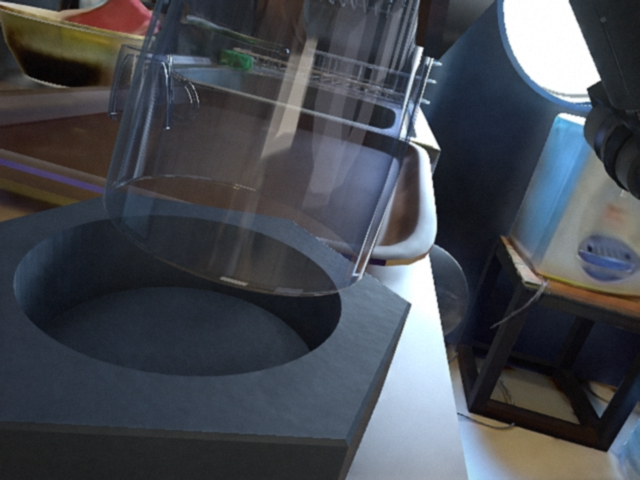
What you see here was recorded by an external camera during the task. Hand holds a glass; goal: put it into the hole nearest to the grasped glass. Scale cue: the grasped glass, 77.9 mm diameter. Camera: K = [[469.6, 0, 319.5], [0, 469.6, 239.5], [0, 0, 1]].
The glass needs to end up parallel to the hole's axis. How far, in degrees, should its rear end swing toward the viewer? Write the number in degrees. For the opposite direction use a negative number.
+1
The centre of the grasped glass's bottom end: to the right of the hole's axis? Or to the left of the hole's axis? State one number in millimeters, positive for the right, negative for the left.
+10.9
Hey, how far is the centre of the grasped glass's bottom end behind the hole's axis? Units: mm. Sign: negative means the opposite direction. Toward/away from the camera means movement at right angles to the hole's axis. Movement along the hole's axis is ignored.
+18.7
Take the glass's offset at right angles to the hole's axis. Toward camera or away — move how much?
18.7 mm toward the camera.
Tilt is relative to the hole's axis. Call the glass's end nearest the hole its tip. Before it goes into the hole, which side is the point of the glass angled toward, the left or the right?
It's angled toward the left.
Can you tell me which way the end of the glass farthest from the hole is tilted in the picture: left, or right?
Right
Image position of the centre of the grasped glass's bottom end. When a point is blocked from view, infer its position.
(242, 227)
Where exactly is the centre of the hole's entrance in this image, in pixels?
(194, 274)
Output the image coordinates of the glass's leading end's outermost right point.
(360, 259)
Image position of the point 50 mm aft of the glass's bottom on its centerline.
(293, 58)
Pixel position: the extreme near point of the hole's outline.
(169, 374)
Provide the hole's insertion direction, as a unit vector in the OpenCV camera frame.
[-0.22, 0.90, 0.37]
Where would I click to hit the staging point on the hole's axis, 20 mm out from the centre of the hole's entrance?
(204, 204)
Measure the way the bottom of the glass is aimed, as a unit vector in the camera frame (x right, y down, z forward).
[-0.33, 0.89, 0.33]
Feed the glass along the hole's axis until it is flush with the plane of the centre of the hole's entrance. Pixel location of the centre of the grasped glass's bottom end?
(238, 251)
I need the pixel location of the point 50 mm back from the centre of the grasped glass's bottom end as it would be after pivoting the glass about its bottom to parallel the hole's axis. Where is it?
(273, 52)
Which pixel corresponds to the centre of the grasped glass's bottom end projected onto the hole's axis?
(198, 247)
